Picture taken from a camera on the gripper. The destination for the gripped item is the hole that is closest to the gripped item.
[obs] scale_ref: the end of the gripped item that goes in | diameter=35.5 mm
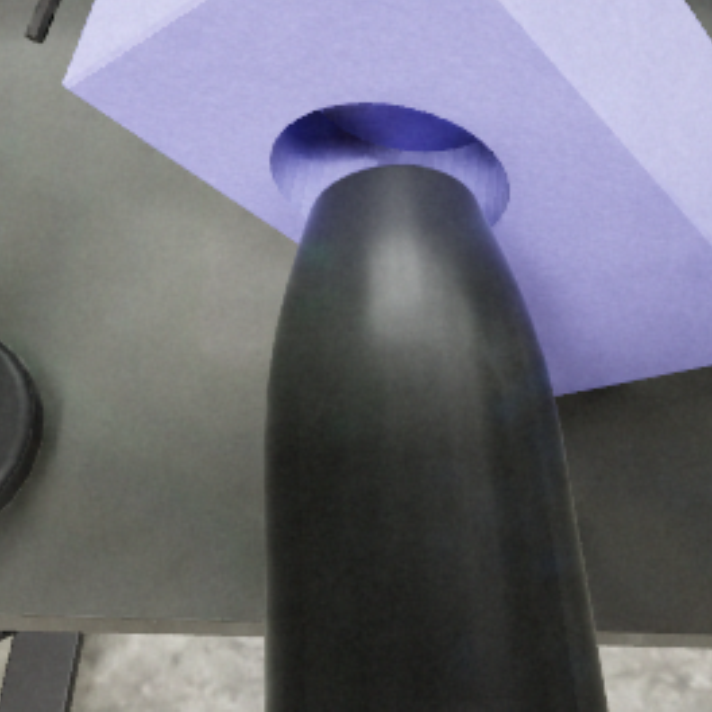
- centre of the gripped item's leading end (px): (393, 209)
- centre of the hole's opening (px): (390, 184)
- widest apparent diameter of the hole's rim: 243 px
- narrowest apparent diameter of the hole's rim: 142 px
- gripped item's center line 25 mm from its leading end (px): (406, 359)
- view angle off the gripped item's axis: 55 degrees
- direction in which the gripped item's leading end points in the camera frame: [-0.11, -0.88, 0.46]
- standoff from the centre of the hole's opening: 7.9 mm
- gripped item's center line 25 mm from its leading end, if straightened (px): (369, 358)
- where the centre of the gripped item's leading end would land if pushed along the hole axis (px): (400, 166)

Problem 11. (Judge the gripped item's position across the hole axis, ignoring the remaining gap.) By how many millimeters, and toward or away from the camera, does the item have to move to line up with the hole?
5.1 mm away from the camera.

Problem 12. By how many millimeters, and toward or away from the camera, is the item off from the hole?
5.1 mm toward the camera.

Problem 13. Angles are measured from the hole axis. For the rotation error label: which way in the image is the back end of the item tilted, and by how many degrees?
Right, 12°
